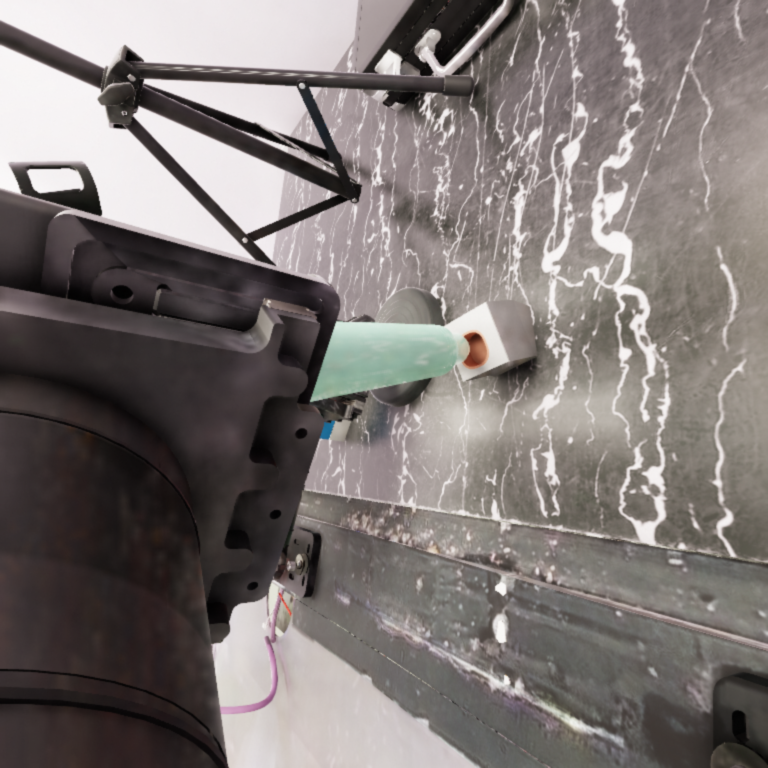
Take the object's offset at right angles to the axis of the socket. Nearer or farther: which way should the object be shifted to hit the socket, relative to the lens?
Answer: Nearer

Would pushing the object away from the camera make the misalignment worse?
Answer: Yes

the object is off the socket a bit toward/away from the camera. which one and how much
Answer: away, 8.6 mm

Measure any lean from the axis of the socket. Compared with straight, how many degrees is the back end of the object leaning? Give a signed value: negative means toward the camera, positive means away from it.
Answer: -13°

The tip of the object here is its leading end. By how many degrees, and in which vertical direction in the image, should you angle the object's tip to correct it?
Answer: 2° up

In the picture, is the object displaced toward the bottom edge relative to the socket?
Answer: No

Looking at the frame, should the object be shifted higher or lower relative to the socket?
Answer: Lower

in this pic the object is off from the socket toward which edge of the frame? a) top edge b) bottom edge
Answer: a
